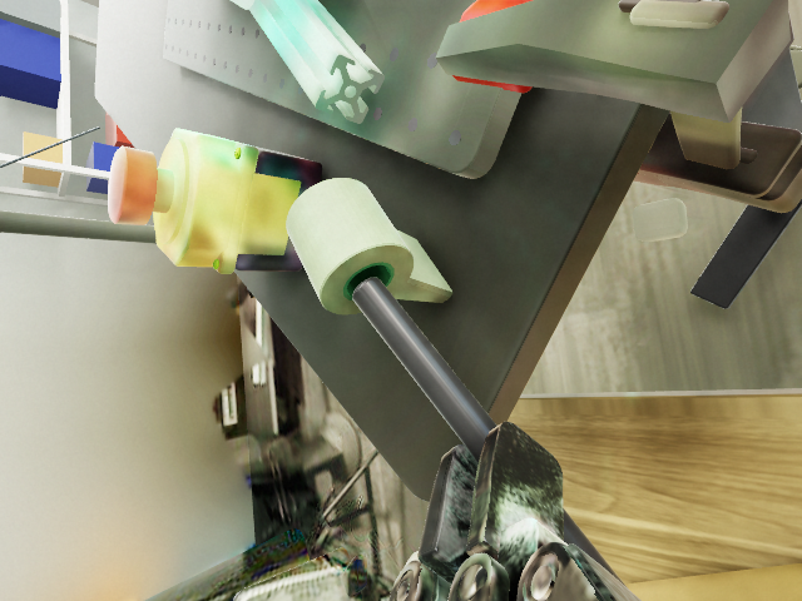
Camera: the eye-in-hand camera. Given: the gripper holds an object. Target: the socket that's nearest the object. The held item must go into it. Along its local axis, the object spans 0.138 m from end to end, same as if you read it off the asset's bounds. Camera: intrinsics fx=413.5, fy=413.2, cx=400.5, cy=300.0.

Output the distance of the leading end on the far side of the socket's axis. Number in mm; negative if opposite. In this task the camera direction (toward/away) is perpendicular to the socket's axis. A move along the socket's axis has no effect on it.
-3.9

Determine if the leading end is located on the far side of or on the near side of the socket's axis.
near side

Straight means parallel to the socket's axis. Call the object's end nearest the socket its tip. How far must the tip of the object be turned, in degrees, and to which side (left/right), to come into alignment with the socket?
8 degrees, right

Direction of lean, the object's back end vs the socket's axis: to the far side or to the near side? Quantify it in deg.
far side, 13°

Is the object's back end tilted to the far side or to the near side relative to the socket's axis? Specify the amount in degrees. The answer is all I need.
far side, 13°
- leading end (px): (363, 285)
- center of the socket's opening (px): (369, 282)
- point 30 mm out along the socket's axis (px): (409, 353)
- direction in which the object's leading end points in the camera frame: [-0.61, -0.75, 0.25]
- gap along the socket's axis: 2.6 mm
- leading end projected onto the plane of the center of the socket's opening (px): (360, 280)
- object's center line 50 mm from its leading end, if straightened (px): (438, 420)
